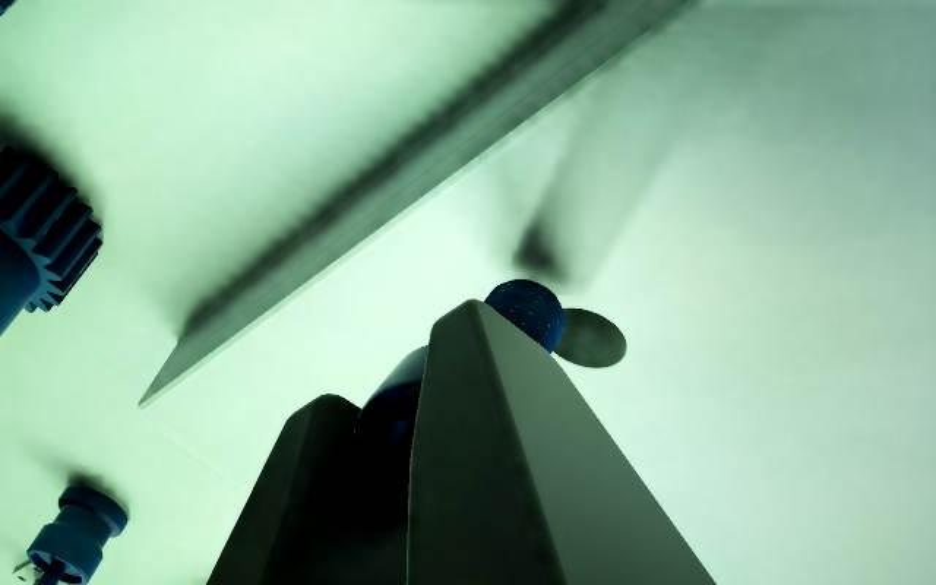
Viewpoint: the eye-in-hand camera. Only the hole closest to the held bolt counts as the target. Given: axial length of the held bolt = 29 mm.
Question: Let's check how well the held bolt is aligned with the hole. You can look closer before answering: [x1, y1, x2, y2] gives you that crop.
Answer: [390, 170, 680, 460]
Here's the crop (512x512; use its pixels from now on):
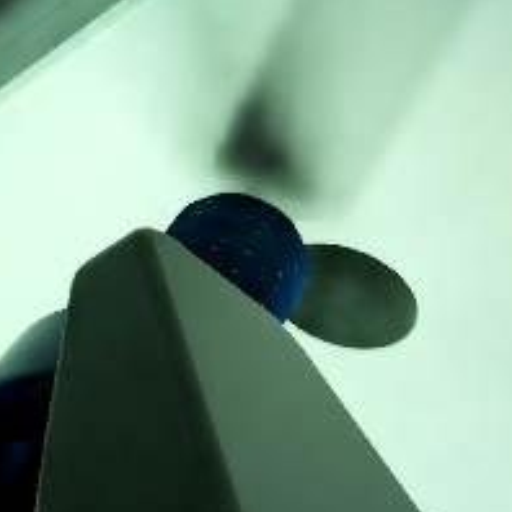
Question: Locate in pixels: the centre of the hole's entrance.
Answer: [340, 298]
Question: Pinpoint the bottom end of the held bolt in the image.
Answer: [237, 257]
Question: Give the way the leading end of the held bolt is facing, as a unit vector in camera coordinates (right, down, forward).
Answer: [0.30, -0.36, 0.88]
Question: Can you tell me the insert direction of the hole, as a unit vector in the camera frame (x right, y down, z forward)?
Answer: [0.33, -0.71, 0.62]
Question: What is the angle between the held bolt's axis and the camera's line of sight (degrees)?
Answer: 27°
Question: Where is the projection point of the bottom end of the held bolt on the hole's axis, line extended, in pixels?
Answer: [323, 345]
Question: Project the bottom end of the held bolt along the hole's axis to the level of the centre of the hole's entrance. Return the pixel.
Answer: [256, 210]
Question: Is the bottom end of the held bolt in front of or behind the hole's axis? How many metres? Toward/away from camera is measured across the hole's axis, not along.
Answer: In front, 0.0048 m
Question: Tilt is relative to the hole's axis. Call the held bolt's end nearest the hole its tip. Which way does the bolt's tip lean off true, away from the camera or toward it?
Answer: Away
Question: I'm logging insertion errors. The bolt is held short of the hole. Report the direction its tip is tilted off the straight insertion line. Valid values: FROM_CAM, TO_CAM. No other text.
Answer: FROM_CAM
